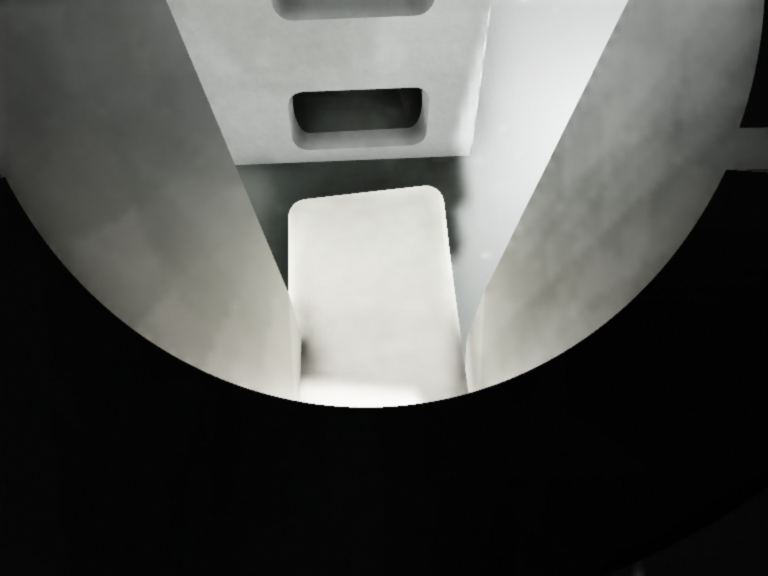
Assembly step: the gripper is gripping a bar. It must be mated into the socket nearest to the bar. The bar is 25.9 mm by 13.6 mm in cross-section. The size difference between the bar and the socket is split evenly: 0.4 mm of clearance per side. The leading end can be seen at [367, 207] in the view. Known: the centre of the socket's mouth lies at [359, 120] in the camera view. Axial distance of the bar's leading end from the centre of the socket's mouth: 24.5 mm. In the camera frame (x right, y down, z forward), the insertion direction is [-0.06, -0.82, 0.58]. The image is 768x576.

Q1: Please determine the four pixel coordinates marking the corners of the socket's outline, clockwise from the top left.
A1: [285, 92], [429, 86], [426, 145], [293, 150]

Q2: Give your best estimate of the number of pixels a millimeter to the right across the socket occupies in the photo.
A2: 5.2

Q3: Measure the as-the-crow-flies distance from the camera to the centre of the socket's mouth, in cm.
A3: 13.6 cm

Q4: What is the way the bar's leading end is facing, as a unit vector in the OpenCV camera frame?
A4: [-0.07, -0.89, 0.46]

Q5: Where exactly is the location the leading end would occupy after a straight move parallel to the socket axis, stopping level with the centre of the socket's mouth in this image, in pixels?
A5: [361, 111]

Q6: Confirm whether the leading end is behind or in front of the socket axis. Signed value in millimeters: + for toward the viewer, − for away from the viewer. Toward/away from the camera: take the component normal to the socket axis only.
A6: +2.2

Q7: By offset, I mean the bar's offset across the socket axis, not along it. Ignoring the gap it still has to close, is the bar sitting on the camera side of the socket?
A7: Yes

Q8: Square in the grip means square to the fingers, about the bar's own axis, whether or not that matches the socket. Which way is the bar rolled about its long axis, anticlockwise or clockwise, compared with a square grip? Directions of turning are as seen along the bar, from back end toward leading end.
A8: Anticlockwise

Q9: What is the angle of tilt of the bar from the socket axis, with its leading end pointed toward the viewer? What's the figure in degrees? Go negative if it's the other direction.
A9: +8

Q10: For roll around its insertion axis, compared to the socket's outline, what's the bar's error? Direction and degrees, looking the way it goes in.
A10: Counterclockwise 7°

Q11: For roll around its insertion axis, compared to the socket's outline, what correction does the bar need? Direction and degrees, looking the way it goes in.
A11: Clockwise 7°

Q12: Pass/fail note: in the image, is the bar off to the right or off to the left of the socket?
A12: Off to the right

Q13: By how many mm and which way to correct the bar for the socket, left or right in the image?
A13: 0.6 mm left
